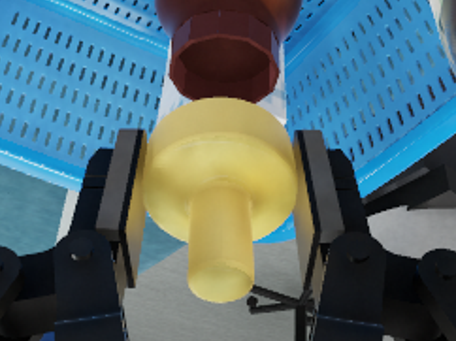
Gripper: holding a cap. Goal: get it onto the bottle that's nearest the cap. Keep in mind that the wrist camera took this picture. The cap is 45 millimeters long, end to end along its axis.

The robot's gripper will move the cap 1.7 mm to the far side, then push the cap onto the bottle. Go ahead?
Not yet. That move goes the wrong way. Swing the cap's tail end 3° left and 16° to the far side, pivoting on its leading end. Shift the cap 1.7 mm to the near side. Then slide it straight on.
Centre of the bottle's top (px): (223, 74)
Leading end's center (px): (219, 157)
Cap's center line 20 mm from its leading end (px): (220, 207)
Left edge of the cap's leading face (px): (146, 154)
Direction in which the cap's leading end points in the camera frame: [0.02, -0.49, 0.87]

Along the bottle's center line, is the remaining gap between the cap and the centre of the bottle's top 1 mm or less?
No
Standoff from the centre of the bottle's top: 29.6 mm
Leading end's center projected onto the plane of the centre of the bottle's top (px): (224, 78)
